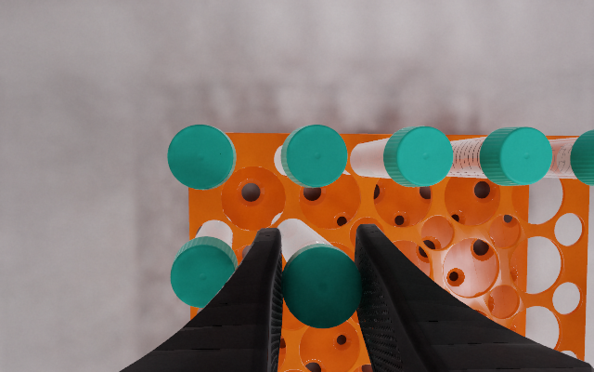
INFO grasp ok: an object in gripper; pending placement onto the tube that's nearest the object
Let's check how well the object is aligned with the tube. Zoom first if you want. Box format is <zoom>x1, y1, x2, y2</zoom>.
<zoom>240, 220, 370, 350</zoom>
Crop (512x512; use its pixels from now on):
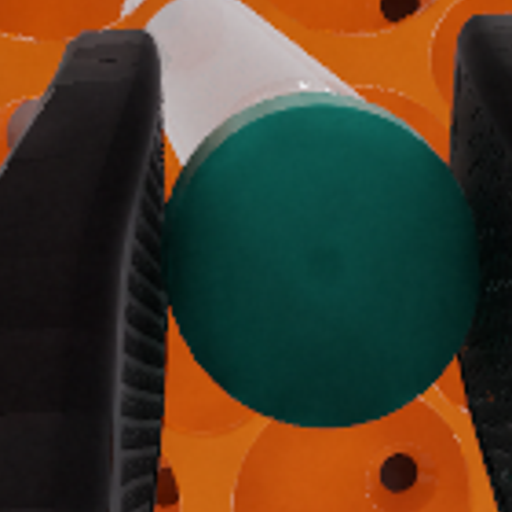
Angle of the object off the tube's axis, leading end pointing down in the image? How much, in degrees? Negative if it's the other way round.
11
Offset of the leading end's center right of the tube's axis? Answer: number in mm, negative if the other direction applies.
-3
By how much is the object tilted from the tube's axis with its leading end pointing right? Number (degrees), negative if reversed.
8
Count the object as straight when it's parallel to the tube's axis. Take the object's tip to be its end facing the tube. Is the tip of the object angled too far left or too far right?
Too far right
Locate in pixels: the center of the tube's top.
(301, 178)
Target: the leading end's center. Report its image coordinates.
(314, 248)
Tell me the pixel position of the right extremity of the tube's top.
(400, 175)
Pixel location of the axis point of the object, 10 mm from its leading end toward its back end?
(323, 263)
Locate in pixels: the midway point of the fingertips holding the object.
(303, 117)
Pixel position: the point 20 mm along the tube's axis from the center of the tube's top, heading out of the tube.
(354, 247)
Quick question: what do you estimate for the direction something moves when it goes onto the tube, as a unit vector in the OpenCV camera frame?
[-0.14, -0.05, 0.99]
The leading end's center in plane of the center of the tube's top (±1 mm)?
no
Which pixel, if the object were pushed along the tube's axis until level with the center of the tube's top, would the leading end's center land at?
(266, 179)
